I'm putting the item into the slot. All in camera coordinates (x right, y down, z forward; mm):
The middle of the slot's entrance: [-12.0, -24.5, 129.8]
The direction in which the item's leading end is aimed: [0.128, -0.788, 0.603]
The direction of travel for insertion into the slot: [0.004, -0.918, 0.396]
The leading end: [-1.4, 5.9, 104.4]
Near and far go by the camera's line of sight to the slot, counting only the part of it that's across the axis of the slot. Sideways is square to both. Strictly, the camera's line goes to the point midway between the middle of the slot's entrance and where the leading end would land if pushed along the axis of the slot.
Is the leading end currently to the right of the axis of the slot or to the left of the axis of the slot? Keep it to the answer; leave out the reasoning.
right
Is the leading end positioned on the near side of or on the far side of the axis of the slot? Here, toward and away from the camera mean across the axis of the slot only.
near side
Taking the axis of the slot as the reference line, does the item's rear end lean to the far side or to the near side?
near side
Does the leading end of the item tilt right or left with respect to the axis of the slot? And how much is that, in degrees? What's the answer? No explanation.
8° right
